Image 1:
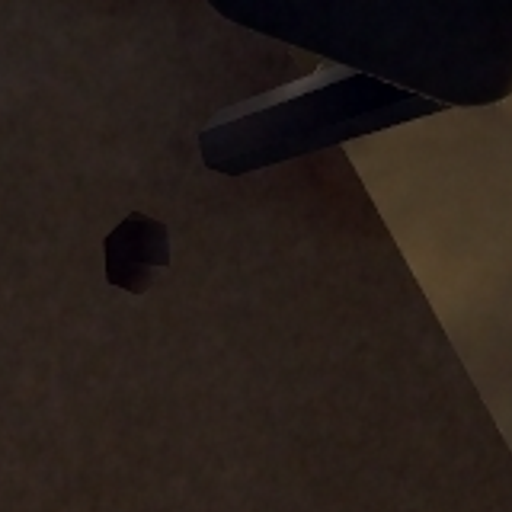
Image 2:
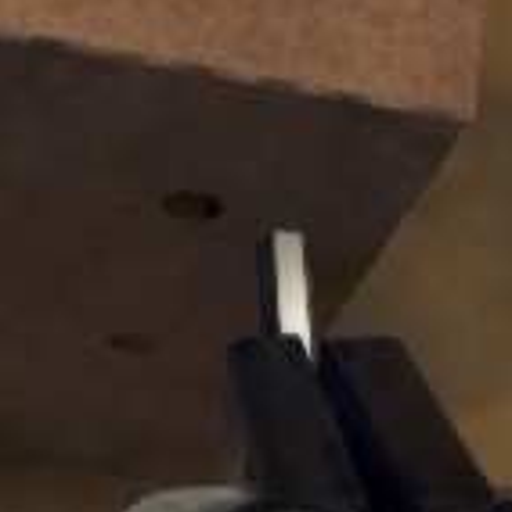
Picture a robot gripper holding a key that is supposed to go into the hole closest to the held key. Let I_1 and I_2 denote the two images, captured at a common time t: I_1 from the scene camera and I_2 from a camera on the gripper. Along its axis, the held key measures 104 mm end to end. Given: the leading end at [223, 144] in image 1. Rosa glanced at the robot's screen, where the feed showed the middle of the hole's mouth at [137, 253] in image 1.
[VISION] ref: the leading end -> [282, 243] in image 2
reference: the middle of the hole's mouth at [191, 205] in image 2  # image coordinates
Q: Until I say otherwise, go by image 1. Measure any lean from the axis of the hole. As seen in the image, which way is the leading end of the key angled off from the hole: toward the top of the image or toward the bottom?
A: bottom

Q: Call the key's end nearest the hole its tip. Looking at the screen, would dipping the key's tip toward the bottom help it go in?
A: No

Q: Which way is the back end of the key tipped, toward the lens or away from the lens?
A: Toward the lens

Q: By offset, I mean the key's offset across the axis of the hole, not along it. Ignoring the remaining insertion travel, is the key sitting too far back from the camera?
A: Yes.

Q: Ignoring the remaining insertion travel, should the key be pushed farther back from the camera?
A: No.
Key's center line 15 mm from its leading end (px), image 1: [345, 101]
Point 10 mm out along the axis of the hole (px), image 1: [212, 266]
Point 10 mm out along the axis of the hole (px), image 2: [180, 293]
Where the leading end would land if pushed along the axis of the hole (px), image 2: [286, 204]
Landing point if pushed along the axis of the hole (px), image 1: [189, 142]

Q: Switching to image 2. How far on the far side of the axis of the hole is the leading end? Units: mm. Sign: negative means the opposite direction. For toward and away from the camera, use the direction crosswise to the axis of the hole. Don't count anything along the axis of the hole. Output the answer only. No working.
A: -2.8

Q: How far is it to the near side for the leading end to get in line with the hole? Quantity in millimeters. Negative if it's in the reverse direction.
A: -2.8
